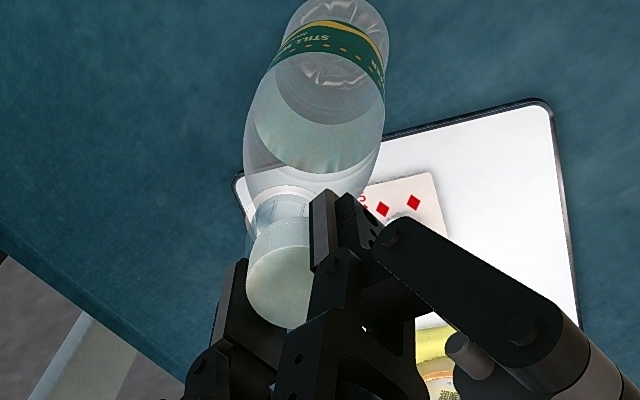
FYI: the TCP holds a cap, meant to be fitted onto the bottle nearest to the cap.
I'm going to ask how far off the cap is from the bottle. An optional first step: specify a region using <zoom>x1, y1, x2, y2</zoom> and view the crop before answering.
<zoom>200, 120, 430, 350</zoom>
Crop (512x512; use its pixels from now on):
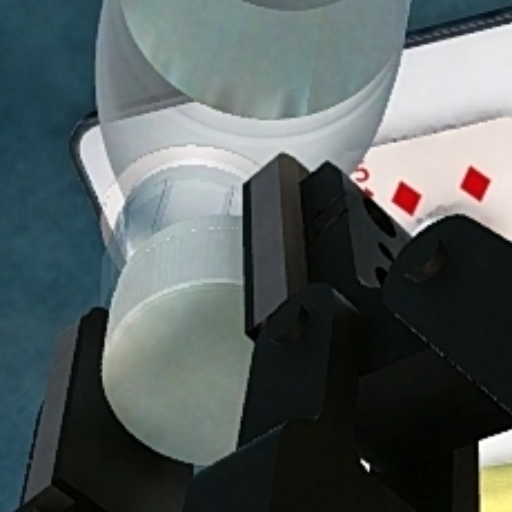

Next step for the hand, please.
Swing the cap's rear end 6° left and 3° to the far side, pivoting on its leading end. Shift the cap 5.9 mm left and 4.0 mm to the far side. Then guide it straight on.

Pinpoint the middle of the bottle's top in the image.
[183, 299]

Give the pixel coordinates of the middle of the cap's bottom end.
[224, 305]

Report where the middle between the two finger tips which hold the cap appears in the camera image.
[218, 308]

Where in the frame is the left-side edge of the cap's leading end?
[116, 287]

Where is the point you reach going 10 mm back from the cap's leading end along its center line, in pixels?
[222, 349]

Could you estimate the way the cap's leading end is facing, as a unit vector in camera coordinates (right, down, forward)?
[-0.01, -0.51, 0.86]

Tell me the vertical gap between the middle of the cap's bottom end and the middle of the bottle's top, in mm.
4.3 mm

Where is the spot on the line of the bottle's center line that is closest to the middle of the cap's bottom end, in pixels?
[178, 317]

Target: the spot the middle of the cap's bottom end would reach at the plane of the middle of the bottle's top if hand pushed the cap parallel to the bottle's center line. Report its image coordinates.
[227, 286]

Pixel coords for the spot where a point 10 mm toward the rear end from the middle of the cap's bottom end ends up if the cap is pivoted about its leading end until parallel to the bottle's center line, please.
[214, 350]

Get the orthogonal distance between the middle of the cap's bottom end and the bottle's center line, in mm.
7.1 mm
